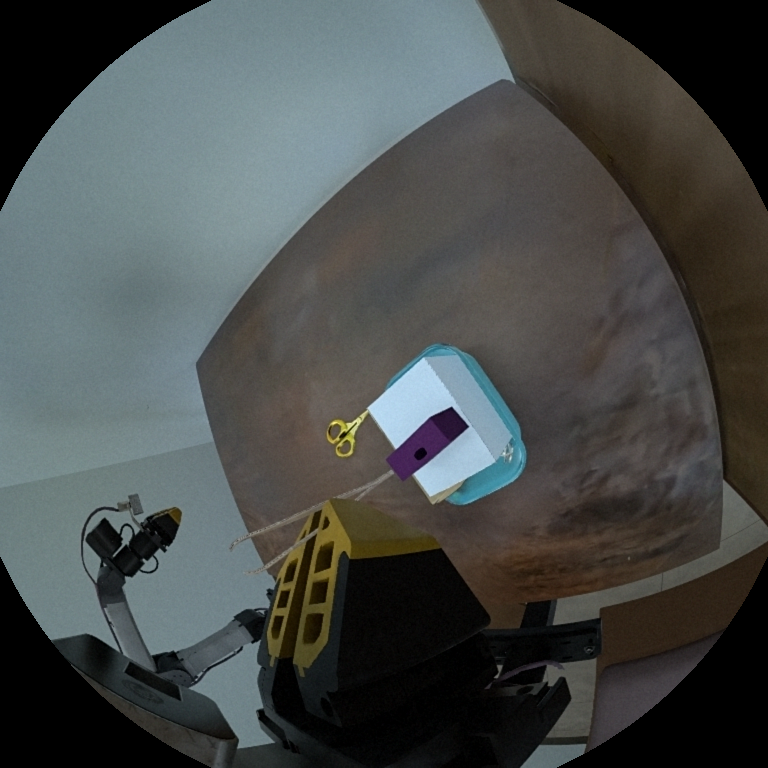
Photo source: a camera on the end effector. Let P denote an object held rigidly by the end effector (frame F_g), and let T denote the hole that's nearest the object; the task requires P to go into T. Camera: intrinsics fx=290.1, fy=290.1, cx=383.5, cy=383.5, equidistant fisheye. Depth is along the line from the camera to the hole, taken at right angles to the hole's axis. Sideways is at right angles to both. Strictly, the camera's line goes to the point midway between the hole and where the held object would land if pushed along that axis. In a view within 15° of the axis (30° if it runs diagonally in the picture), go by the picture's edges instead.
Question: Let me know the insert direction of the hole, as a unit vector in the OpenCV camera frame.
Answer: [0.56, -0.10, 0.82]
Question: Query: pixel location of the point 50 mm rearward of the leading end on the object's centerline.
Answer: x=318, y=517
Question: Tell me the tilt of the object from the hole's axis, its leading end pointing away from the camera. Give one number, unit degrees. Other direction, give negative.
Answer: -1
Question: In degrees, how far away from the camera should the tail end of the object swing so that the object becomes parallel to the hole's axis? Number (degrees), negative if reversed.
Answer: -1
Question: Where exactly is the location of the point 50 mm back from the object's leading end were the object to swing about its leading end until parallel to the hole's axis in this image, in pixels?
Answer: x=319, y=516
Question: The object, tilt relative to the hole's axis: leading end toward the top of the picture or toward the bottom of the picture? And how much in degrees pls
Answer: 0 degrees
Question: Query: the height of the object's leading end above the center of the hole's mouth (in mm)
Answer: 37.3 mm
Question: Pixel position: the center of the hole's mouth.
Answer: x=420, y=454
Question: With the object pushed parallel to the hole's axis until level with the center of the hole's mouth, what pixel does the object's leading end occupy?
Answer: x=424, y=450
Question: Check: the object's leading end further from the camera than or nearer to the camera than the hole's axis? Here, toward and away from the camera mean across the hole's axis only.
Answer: Nearer
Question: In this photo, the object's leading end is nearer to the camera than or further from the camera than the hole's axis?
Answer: Nearer
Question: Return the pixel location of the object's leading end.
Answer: x=391, y=472
